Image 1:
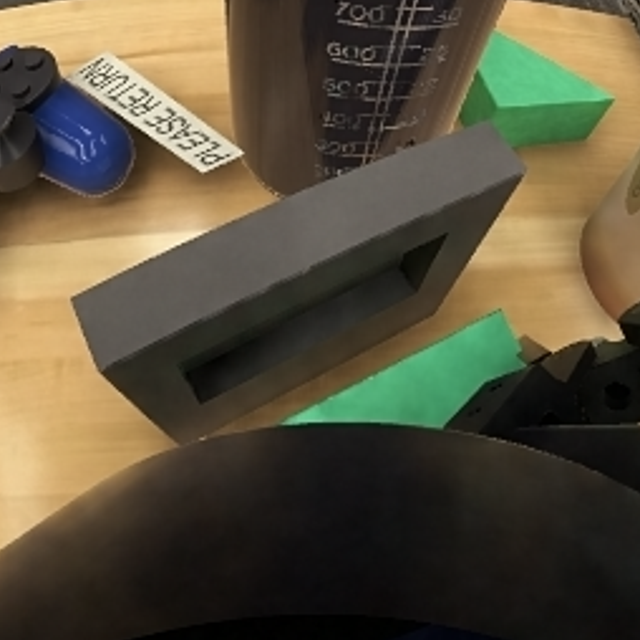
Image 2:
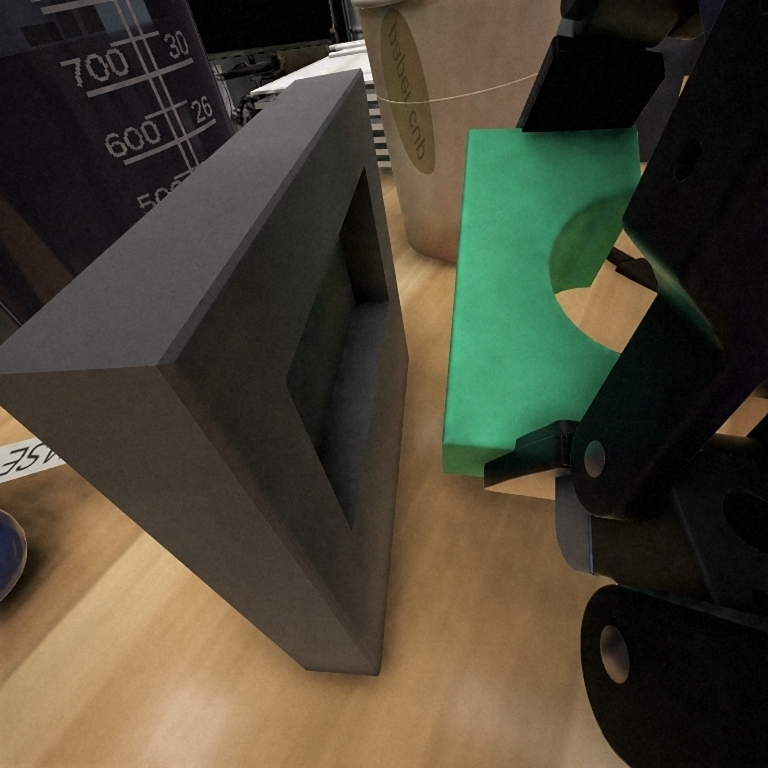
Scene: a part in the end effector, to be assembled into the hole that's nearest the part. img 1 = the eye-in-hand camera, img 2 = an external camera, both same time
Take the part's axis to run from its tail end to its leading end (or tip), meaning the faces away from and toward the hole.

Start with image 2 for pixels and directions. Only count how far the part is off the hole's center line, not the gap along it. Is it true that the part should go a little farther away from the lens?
No
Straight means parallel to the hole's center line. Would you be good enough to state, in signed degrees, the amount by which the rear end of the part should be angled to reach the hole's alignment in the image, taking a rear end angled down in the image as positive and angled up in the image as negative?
-6.7°
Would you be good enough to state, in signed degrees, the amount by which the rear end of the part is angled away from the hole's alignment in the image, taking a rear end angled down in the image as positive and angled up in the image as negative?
+6.7°
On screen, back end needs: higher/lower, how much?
Higher, 6.7°
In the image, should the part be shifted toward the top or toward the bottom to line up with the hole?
Toward the bottom
